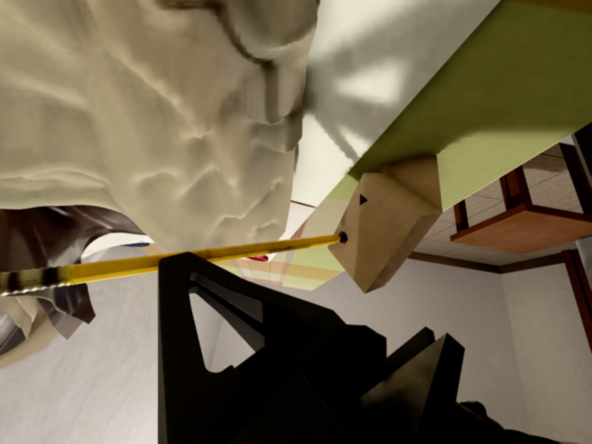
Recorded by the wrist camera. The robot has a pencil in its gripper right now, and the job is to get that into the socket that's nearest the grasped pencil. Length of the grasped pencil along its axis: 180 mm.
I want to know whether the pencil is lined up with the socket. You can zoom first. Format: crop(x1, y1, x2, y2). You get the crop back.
crop(290, 190, 390, 290)
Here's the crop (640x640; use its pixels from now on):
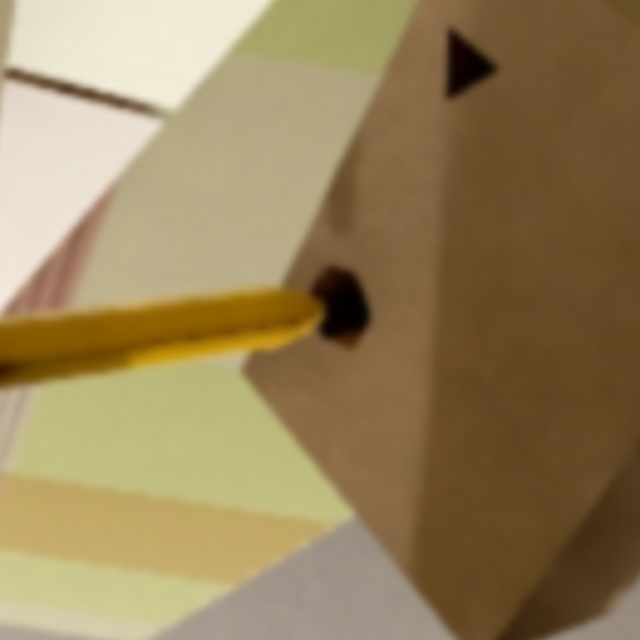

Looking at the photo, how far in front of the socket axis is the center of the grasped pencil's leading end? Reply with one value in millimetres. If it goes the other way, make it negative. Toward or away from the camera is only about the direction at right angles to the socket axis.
-2

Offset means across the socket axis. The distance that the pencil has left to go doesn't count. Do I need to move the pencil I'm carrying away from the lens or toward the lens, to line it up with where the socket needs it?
I need to move it toward the lens.

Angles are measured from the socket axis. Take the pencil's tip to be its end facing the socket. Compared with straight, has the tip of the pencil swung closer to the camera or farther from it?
farther

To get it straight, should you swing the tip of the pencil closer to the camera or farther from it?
closer
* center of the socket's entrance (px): [339, 306]
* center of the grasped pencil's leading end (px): [317, 309]
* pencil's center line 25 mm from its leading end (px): [183, 327]
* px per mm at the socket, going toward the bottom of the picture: 7.8
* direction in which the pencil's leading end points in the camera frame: [0.76, -0.04, 0.65]
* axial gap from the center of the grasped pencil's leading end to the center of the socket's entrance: 2 mm
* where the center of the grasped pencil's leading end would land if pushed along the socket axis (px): [328, 307]
